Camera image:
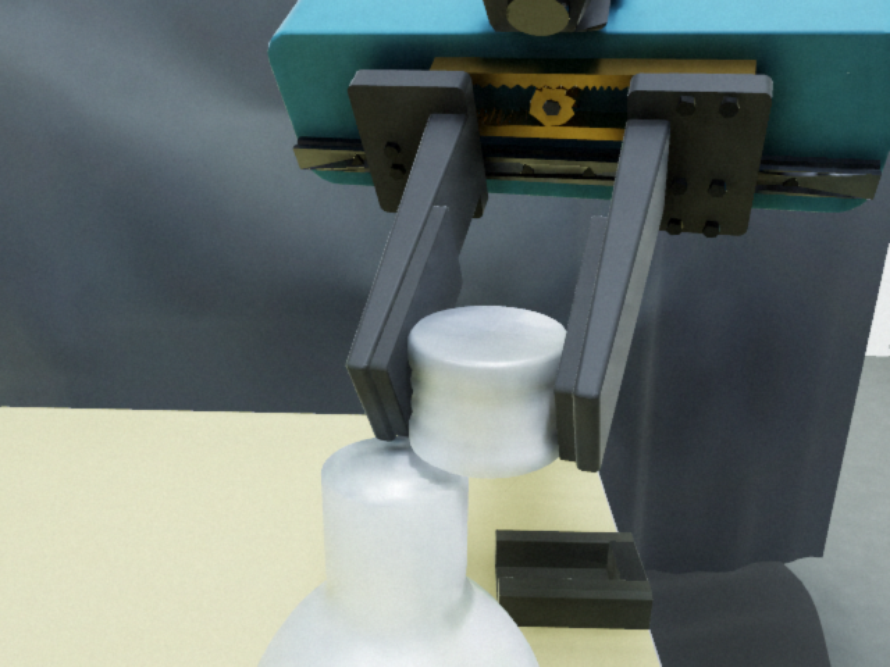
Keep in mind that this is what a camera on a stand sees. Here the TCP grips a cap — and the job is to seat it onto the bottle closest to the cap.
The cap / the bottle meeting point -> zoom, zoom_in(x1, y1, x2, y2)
zoom_in(250, 147, 770, 667)
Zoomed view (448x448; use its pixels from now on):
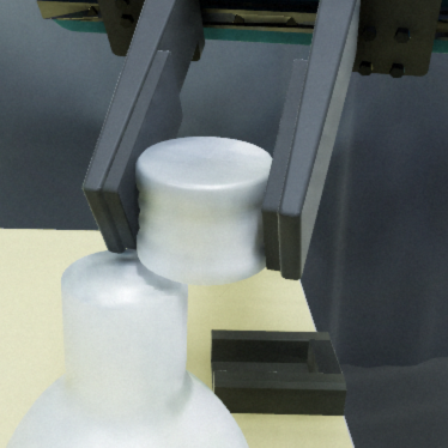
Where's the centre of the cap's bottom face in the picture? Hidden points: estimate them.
(203,254)
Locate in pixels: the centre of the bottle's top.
(125,277)
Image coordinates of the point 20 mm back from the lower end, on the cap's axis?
(205,168)
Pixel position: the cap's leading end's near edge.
(207,289)
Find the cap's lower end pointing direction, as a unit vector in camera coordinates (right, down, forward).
[0.00, 0.93, 0.36]
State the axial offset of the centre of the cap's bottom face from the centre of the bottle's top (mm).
3.6 mm
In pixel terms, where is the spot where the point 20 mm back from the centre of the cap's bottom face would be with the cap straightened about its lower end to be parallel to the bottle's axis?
(206,167)
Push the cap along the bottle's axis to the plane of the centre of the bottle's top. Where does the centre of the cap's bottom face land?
(203,269)
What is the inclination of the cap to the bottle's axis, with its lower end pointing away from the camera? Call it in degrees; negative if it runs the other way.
2
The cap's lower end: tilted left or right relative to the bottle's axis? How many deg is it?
0 degrees
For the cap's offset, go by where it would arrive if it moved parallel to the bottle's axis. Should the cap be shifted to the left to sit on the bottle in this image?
Yes
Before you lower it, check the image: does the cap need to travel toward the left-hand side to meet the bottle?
Yes
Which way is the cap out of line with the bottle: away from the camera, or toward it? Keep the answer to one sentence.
It is out of line away from the camera.
